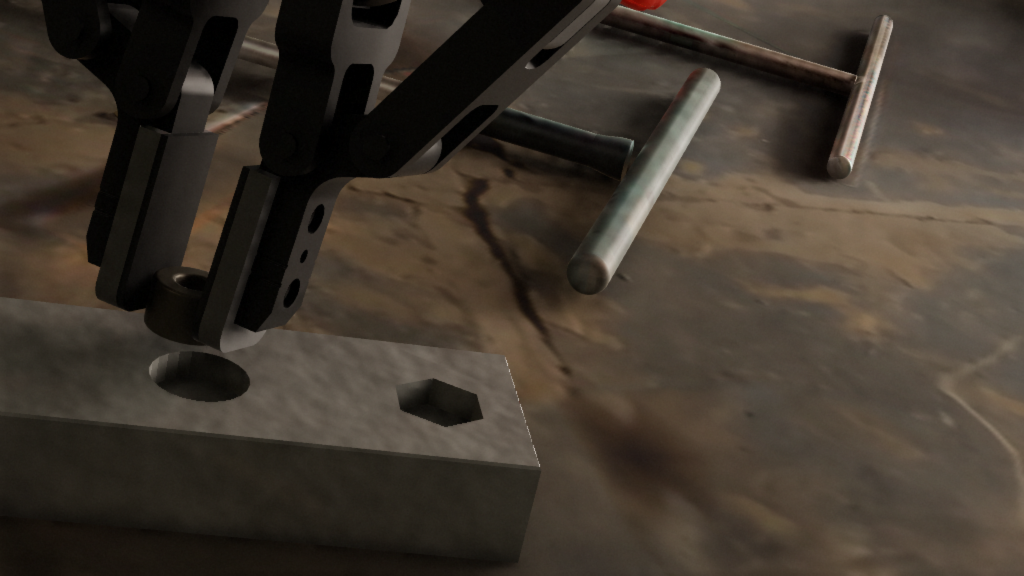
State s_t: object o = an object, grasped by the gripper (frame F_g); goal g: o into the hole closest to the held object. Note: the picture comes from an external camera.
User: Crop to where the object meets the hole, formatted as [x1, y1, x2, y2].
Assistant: [40, 200, 300, 460]
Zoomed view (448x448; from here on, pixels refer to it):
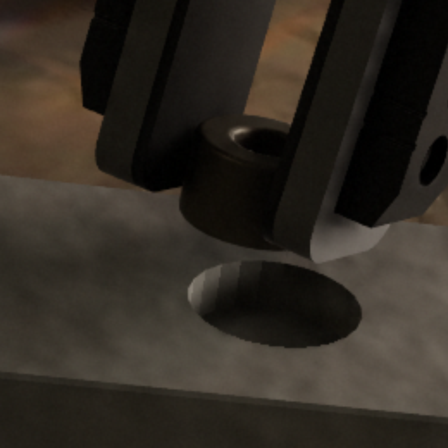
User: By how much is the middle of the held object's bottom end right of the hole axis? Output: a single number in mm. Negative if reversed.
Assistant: -4.8
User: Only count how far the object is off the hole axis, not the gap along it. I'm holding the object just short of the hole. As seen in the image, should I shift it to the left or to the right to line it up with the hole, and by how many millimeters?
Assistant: To the right, 4.8 mm
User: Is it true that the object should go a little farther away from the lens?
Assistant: No
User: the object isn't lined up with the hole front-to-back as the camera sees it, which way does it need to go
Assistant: forward, toward the camera
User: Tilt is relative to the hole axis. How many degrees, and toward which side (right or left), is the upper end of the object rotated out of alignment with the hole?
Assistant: 4° to the right
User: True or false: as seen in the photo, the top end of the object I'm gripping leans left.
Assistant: False
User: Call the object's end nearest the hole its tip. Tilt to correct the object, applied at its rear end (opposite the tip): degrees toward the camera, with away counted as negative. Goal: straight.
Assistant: 5°
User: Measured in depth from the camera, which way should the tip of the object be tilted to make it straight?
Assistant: Away from the camera
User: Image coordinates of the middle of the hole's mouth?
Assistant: [275, 303]
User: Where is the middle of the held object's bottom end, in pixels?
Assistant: [247, 222]
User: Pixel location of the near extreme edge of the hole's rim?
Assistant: [269, 345]
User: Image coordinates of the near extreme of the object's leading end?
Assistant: [243, 249]
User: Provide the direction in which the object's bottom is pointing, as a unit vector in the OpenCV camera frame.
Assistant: [-0.27, 0.91, 0.32]
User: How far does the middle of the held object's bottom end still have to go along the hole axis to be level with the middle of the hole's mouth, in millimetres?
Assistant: 4.4 mm
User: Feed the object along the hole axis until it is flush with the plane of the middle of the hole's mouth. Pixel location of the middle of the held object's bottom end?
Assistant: [242, 254]
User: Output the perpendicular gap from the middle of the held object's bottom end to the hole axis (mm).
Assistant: 11.8
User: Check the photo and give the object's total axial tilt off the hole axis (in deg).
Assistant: 6
